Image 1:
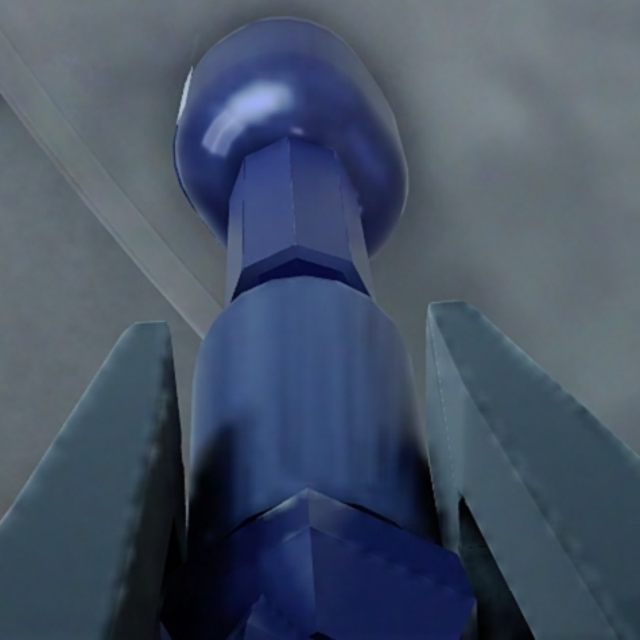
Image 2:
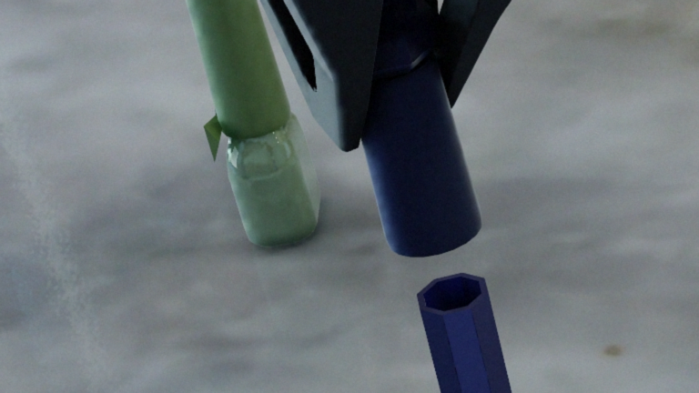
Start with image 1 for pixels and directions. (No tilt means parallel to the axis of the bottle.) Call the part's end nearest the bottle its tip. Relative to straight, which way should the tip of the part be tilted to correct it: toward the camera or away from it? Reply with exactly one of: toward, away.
toward
